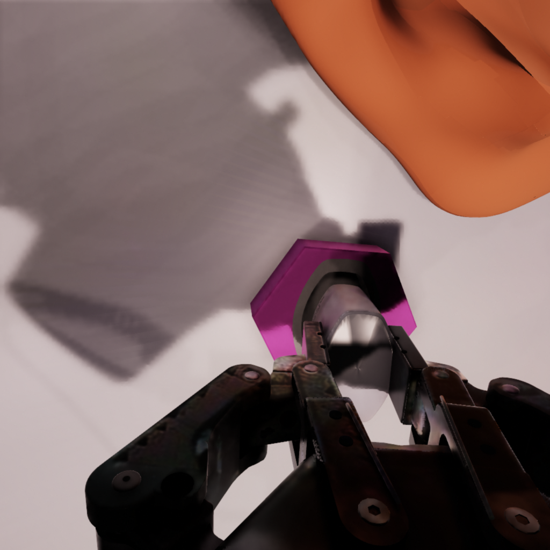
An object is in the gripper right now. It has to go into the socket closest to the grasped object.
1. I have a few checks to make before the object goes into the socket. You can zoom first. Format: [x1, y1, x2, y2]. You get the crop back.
[240, 250, 460, 470]
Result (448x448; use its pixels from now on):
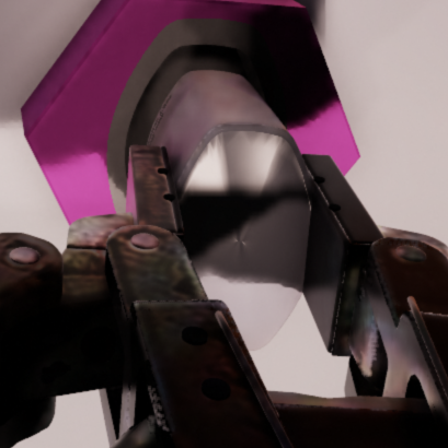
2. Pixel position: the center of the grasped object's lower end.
(205, 165)
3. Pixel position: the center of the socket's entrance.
(197, 147)
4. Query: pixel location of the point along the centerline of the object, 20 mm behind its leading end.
(218, 194)
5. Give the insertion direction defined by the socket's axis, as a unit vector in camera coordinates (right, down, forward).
[-0.10, -0.27, 0.96]
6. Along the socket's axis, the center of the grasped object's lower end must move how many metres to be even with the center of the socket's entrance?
0.0066 m
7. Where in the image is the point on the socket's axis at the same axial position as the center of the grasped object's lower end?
(204, 157)
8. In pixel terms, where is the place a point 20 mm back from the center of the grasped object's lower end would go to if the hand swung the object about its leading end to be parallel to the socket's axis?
(229, 202)
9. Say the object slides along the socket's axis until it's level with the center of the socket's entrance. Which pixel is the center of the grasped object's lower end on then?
(198, 154)
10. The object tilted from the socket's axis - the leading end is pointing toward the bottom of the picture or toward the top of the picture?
down
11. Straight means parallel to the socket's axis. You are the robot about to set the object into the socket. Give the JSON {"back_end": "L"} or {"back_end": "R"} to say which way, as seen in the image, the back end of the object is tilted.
{"back_end": "L"}
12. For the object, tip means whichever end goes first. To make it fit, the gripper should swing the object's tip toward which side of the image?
Left
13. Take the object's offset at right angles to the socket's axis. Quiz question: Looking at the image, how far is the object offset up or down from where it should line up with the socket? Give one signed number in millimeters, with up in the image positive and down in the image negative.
-1.9 mm
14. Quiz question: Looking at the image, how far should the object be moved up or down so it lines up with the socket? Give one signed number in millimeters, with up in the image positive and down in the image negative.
+1.9 mm
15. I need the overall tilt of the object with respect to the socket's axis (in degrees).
8.7
